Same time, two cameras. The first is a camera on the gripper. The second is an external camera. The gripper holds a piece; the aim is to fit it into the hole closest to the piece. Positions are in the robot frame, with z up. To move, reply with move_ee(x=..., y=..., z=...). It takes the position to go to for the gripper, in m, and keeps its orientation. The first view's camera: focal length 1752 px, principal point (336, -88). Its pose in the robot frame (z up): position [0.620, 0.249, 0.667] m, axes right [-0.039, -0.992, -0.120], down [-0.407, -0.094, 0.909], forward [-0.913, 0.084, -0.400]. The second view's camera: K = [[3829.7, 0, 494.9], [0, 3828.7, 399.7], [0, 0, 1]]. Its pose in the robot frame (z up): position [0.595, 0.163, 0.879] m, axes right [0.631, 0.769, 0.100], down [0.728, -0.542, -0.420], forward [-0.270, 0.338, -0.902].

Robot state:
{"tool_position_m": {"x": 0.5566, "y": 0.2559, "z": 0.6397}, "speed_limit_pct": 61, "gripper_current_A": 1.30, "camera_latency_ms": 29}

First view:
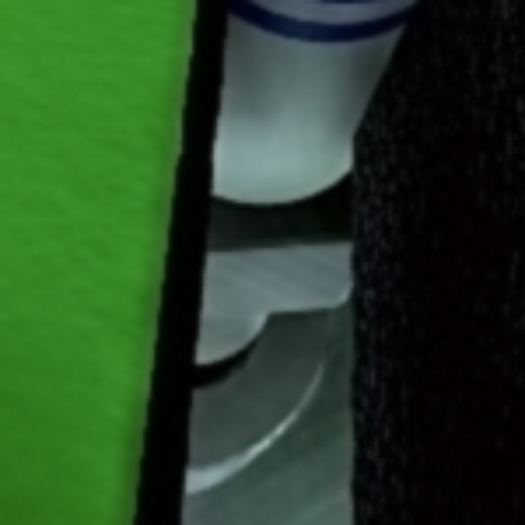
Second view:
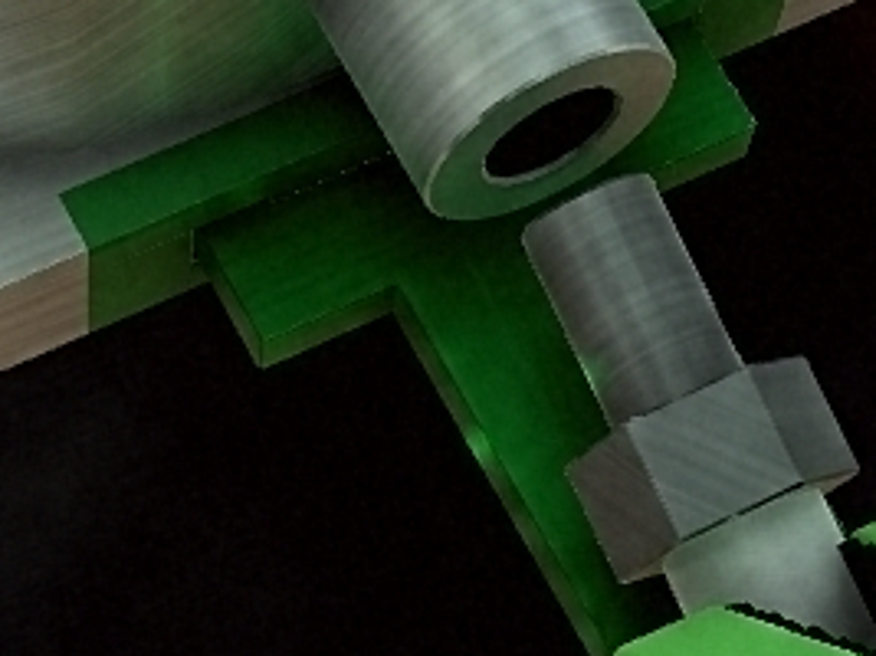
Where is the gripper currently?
{"x": 0.5566, "y": 0.2559, "z": 0.6397}

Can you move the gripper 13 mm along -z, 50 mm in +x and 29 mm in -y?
move_ee(x=0.6066, y=0.2269, z=0.6267)

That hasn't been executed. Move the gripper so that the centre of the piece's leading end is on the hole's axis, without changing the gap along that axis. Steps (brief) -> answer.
Now at {"x": 0.5566, "y": 0.2559, "z": 0.6397}
Move by {"x": 0.0001, "y": 0.0005, "z": 0.0002}
x: 0.5566 + 0.0001 = 0.5567
y: 0.2559 + 0.0005 = 0.2564
z: 0.6397 + 0.0002 = 0.6399
Final answer: move_ee(x=0.5567, y=0.2564, z=0.6399)
